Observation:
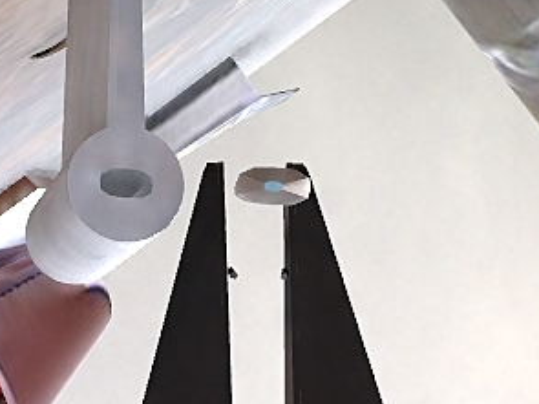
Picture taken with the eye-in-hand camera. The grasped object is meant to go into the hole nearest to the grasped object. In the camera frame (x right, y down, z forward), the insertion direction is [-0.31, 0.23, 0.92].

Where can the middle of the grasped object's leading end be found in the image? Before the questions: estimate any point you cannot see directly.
[259, 190]

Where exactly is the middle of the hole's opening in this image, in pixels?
[126, 183]

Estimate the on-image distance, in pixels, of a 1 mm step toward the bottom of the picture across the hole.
9.4

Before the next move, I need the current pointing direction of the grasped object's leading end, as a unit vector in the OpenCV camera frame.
[-0.04, 0.05, 1.00]

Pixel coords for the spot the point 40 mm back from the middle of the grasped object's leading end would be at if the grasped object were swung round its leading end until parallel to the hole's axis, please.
[436, 70]

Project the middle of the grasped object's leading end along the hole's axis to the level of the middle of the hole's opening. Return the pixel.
[198, 231]

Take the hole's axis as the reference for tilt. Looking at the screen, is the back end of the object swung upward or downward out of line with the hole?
downward

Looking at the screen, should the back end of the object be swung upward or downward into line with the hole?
upward

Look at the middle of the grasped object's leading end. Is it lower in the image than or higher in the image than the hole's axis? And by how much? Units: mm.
lower, 4.7 mm

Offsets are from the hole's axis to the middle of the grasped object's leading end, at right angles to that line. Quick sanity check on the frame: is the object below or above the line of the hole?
Below

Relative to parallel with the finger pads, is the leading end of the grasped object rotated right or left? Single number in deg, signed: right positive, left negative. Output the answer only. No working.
1

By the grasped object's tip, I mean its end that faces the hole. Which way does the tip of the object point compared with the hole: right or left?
Right

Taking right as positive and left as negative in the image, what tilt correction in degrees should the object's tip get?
-15°
